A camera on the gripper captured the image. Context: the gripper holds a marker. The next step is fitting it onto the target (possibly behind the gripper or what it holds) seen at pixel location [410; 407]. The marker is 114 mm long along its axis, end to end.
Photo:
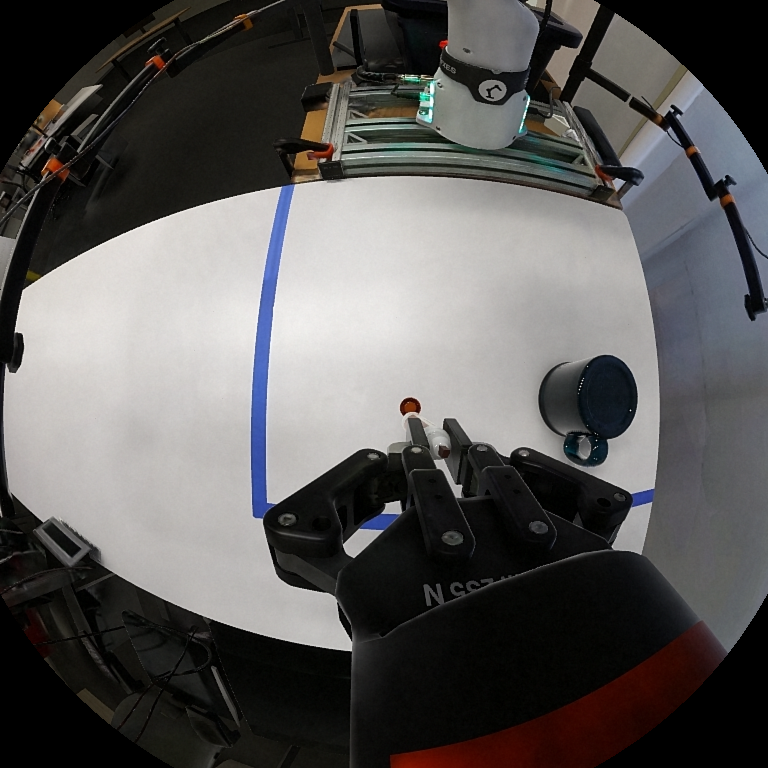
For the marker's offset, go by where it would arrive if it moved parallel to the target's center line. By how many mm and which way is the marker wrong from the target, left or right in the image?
1.3 mm right
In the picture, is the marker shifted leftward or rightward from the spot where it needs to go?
It's shifted rightward.
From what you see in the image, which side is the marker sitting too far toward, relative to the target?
The right
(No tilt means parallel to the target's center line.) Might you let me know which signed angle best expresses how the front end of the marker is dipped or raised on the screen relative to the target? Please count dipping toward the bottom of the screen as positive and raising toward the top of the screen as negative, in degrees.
-4.6°
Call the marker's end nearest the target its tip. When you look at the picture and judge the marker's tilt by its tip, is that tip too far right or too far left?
The tip is too far left.
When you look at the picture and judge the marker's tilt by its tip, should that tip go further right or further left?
The tip should go further right.
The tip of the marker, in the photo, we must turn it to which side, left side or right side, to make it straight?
right
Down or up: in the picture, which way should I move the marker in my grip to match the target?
up
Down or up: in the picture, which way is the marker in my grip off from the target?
down
